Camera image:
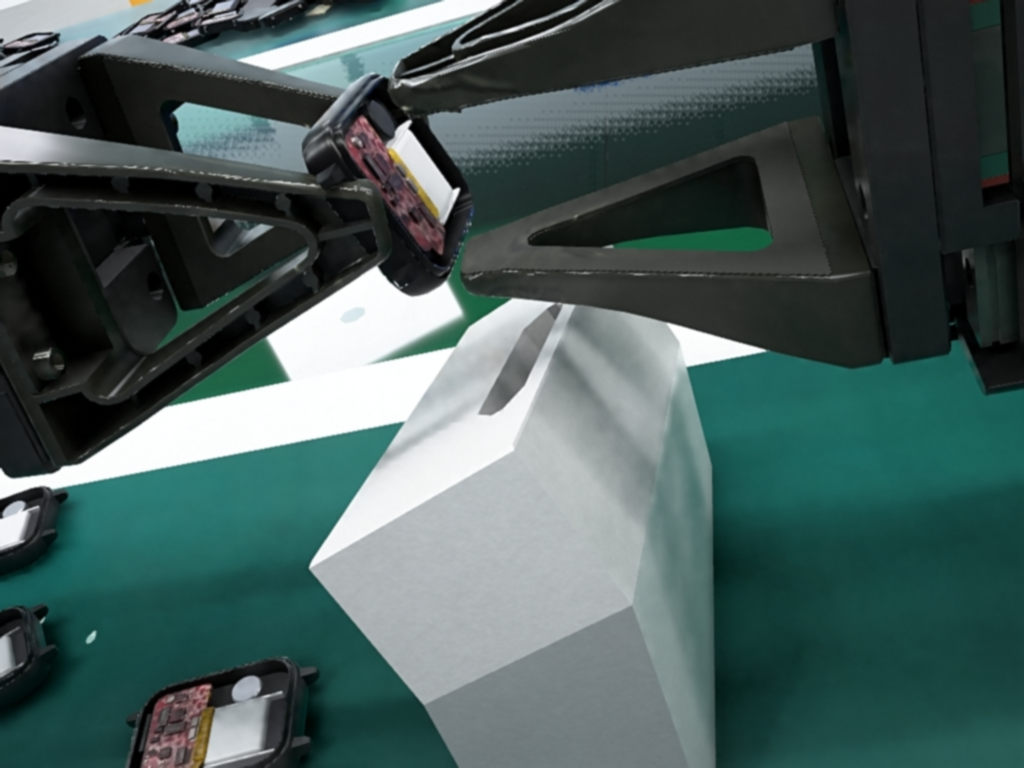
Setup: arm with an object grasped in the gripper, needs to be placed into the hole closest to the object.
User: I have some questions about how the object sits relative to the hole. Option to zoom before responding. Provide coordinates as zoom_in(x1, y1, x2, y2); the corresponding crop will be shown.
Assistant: zoom_in(300, 20, 770, 490)
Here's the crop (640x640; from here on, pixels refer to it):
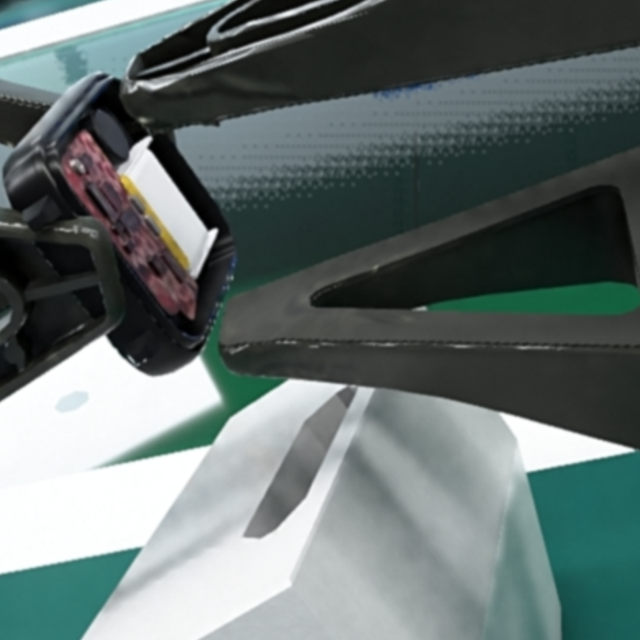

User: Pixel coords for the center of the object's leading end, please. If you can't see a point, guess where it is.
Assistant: (203,321)

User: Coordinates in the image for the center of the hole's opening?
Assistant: (304,456)

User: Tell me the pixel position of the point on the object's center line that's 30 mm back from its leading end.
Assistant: (81,156)

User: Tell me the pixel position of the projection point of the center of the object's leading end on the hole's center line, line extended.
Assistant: (205,321)

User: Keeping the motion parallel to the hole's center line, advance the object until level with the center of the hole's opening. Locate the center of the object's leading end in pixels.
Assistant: (301,454)

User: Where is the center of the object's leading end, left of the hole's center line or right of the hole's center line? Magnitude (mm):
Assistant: Left, 0.2 mm

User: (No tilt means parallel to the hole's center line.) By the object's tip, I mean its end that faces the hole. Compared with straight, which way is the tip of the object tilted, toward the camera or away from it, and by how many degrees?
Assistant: Away from the camera, 9°

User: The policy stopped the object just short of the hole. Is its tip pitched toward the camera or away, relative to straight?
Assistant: Its tip is pitched away from the camera.

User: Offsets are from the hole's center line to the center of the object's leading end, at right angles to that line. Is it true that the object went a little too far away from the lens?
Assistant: Yes

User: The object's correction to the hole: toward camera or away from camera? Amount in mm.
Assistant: Toward camera, 2.6 mm.
